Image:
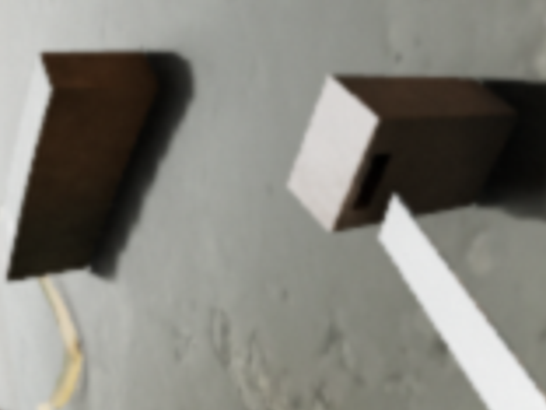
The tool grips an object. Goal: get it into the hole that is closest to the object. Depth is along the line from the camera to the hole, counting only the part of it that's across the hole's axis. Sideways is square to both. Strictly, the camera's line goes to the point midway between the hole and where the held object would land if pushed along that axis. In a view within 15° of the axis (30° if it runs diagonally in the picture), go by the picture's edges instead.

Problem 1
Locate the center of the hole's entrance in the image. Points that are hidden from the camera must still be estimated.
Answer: (371, 181)
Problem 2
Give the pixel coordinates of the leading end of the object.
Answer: (389, 216)
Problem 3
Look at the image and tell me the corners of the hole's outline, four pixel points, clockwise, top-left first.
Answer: (374, 154), (392, 152), (368, 207), (350, 210)
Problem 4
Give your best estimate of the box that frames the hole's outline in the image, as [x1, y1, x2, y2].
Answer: [350, 152, 392, 210]
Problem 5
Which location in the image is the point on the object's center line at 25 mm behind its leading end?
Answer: (422, 265)
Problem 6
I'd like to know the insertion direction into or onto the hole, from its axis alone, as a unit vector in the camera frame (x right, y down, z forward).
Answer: [-0.64, -0.59, 0.49]
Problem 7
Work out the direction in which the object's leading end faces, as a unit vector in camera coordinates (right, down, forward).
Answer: [-0.38, -0.47, 0.80]
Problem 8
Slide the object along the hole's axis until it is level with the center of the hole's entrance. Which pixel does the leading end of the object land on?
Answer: (370, 198)
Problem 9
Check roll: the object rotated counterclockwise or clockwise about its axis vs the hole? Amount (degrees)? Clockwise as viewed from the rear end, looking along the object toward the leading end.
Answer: Can't tell exactly from this view: somewhere between 25° clockwise and 5° counterclockwise. A closer look or another angle would help.
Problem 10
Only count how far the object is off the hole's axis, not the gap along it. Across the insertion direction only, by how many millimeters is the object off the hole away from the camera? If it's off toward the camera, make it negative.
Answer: +6 mm
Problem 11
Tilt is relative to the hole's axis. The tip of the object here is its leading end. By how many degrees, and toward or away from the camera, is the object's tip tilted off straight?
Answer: 24 degrees, away from the camera.
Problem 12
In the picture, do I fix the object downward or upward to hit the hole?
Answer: Fix it upward in the picture.
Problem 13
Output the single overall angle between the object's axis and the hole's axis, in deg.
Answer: 25°
